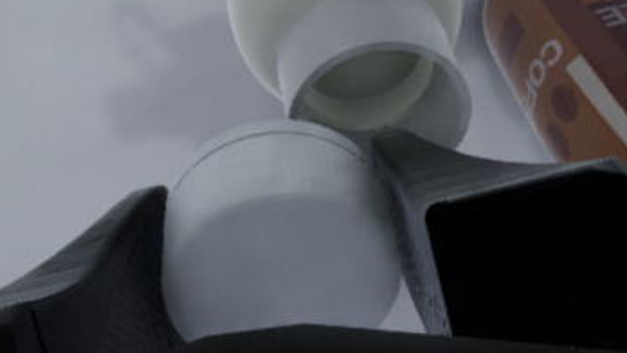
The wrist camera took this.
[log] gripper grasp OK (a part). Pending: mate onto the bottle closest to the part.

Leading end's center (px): [276, 213]
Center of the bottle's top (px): [380, 119]
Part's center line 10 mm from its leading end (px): [280, 253]

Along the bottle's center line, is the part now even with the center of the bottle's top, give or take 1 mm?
No
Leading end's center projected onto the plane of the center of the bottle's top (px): [273, 184]

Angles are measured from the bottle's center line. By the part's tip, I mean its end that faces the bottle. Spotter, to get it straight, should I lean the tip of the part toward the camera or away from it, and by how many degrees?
Toward the camera, 6°

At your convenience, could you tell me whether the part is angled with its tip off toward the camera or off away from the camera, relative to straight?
Away

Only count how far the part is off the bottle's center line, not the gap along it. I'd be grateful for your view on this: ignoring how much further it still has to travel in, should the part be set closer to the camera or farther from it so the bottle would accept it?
closer

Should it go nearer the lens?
Yes
